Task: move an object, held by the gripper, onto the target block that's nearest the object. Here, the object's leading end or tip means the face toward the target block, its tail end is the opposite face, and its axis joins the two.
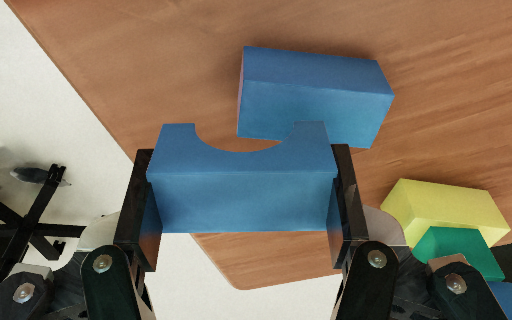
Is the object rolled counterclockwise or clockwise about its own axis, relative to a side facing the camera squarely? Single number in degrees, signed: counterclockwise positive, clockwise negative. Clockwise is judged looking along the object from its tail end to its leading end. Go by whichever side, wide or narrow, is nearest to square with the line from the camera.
2.8
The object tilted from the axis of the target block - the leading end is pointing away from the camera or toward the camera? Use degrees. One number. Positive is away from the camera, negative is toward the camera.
5.1
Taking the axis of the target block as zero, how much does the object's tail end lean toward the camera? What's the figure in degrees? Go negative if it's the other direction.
5.1
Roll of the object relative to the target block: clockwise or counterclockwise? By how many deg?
Counterclockwise, 8.2 degrees
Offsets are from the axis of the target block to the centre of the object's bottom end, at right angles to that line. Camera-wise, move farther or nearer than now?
Nearer
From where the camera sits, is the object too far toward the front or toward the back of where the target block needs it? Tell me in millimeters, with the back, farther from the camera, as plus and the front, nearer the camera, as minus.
+4.0 mm
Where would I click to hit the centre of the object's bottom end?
x=244, y=151
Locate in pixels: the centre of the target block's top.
x=312, y=117
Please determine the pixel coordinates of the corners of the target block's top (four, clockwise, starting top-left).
x=242, y=79, x=396, y=94, x=370, y=149, x=235, y=138
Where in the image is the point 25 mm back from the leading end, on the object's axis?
x=243, y=196
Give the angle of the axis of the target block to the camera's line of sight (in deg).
38.6 degrees
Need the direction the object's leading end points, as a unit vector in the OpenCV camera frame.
[-0.01, -0.63, 0.78]
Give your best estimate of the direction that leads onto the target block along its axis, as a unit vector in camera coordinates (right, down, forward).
[-0.02, -0.69, 0.72]
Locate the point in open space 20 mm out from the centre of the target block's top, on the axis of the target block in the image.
x=319, y=150
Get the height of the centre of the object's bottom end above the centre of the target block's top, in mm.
11.9 mm
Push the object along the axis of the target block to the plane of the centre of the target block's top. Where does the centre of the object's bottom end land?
x=244, y=132
